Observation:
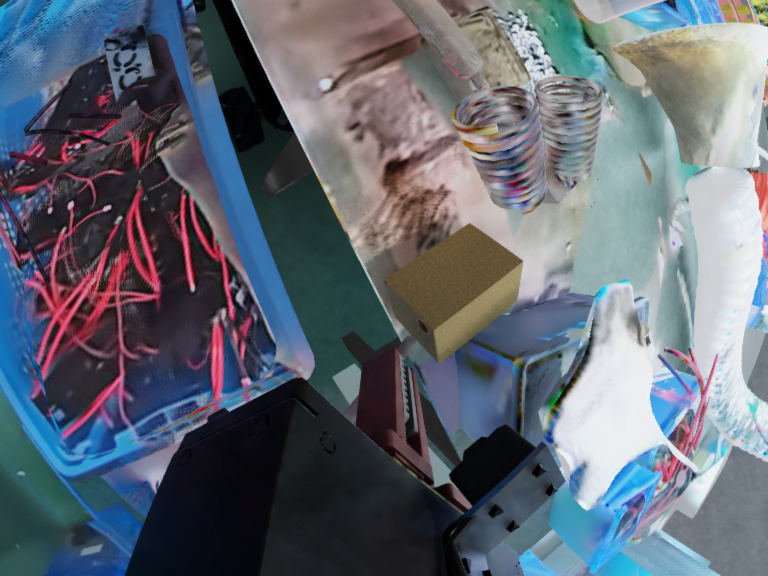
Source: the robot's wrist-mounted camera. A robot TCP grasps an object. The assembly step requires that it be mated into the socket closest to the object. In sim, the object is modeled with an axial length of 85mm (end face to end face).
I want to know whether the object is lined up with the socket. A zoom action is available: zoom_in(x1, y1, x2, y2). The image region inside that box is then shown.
zoom_in(360, 280, 460, 380)
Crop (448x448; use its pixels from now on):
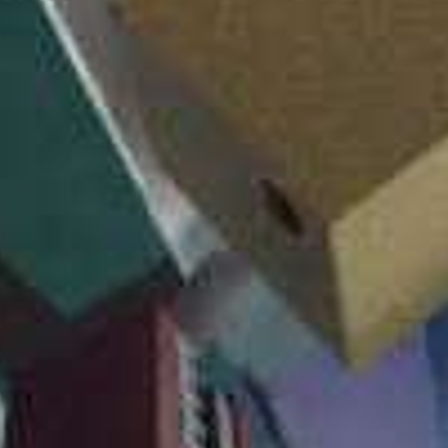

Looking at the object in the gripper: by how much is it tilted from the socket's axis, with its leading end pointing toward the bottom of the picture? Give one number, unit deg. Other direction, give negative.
-14.8

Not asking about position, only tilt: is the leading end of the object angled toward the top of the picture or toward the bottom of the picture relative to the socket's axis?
Up

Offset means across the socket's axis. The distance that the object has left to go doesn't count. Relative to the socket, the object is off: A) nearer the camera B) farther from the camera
B

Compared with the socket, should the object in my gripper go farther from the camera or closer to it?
It should go closer to the camera.

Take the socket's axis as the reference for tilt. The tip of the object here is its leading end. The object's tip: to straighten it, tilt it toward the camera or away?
Toward, by 7.3°.

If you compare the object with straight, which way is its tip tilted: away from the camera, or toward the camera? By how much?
Away from the camera, 7.3 degrees
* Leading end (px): (238, 260)
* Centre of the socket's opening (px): (280, 207)
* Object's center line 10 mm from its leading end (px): (186, 325)
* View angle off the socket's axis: 74.9 deg
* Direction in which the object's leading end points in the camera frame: [0.61, -0.69, 0.38]
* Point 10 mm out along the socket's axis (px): (209, 259)
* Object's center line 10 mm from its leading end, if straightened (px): (168, 310)
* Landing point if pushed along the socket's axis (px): (278, 231)
